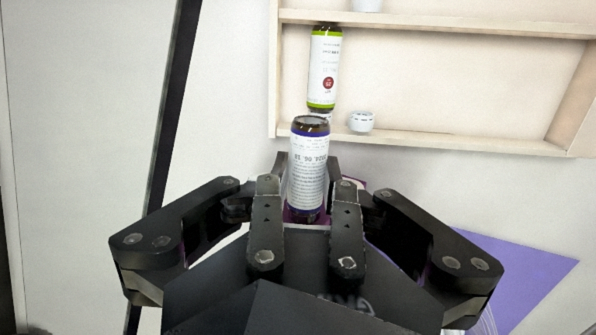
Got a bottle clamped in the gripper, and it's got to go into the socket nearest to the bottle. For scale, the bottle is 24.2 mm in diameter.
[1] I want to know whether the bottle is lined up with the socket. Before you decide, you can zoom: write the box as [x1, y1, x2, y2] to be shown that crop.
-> [200, 70, 400, 270]
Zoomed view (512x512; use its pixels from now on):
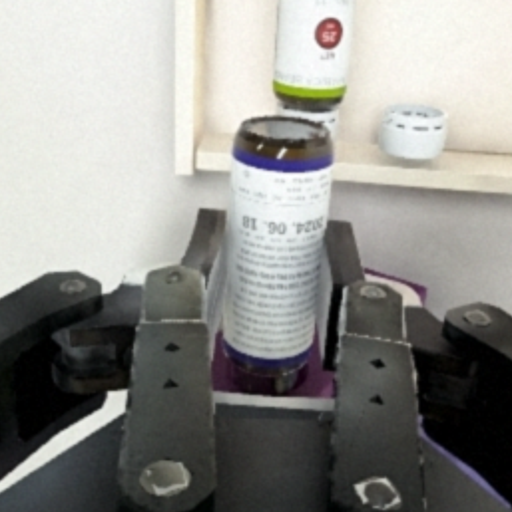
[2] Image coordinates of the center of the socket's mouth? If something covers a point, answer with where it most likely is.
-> [266, 367]
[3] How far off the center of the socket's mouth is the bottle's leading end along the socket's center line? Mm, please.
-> 3.7 mm
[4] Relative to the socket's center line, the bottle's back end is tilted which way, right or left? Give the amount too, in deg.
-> Right, 1°
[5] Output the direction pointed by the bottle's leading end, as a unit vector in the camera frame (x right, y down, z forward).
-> [-0.06, 0.90, 0.44]
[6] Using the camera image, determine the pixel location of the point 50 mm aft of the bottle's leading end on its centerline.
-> [278, 207]
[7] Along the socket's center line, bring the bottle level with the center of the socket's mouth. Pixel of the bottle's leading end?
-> [263, 385]
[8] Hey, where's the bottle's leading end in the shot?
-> [264, 374]
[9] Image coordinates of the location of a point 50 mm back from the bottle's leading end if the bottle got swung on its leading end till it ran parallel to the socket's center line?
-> [275, 206]
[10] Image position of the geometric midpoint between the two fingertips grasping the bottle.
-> [274, 250]
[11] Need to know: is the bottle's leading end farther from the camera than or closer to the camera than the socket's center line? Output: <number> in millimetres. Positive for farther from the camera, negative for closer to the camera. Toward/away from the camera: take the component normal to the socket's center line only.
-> -8.9
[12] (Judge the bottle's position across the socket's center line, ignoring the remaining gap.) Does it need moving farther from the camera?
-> Yes.
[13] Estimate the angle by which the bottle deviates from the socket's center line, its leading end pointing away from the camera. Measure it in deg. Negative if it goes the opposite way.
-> 0
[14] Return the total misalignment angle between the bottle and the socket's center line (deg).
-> 1°
